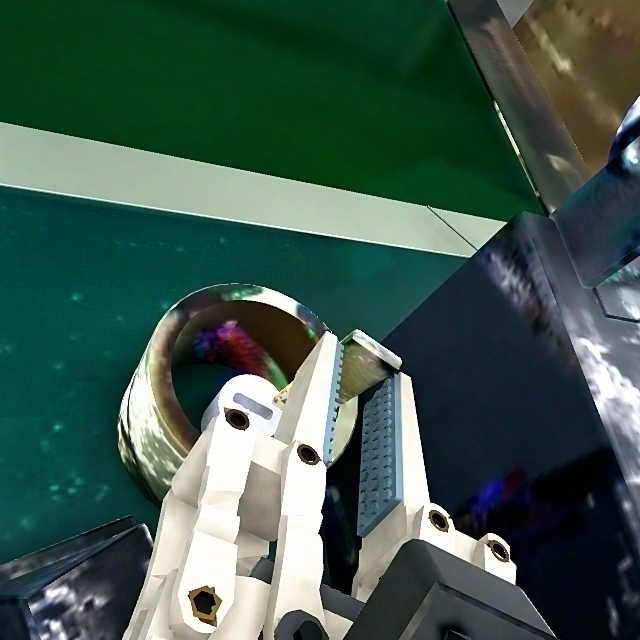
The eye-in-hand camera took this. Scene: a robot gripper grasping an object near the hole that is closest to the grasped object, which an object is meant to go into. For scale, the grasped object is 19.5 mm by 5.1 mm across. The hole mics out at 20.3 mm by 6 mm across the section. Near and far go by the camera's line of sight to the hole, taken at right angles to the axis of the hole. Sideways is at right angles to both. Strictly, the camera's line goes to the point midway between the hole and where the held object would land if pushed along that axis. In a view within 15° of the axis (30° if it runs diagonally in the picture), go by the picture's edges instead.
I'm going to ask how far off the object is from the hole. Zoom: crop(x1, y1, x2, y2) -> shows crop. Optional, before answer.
crop(180, 310, 400, 530)
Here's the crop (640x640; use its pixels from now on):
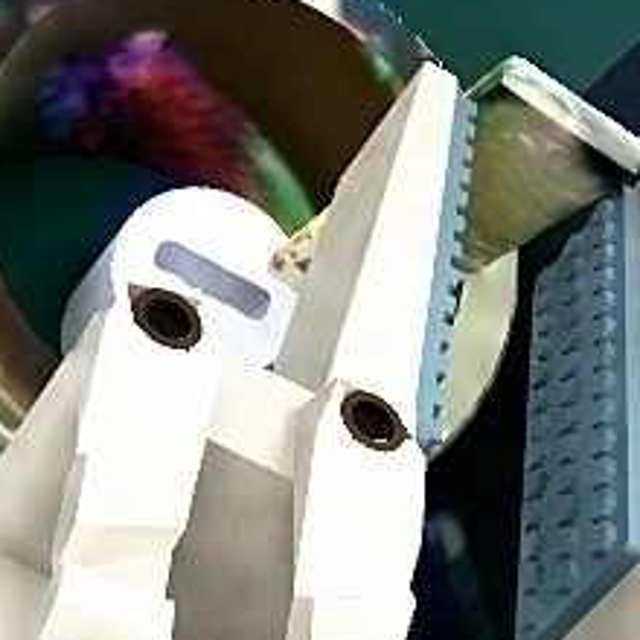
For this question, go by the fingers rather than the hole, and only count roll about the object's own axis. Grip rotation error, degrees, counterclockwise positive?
-6.6°
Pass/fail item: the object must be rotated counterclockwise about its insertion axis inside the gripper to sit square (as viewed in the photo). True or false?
True
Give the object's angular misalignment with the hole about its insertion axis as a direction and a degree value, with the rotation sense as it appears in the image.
clockwise 5.0 deg
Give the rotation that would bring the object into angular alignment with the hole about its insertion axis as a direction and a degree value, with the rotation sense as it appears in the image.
anticlockwise 5.0 deg
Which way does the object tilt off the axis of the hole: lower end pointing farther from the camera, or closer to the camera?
Farther
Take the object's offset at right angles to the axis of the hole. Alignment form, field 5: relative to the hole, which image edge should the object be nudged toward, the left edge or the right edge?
Left edge
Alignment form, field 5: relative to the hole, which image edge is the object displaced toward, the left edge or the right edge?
Right edge
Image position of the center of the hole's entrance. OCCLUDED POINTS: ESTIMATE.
[212, 279]
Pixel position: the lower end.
[321, 295]
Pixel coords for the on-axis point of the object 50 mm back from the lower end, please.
[460, 196]
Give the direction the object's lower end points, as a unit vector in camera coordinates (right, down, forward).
[-0.39, 0.38, 0.84]
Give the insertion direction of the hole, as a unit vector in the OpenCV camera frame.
[-0.44, 0.51, 0.74]
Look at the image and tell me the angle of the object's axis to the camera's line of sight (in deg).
25.0°
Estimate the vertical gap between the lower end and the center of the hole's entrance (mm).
20.0 mm
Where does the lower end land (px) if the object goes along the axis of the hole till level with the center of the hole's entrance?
[271, 345]
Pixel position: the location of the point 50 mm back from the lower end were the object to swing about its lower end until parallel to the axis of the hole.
[478, 141]
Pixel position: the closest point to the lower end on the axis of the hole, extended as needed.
[259, 226]
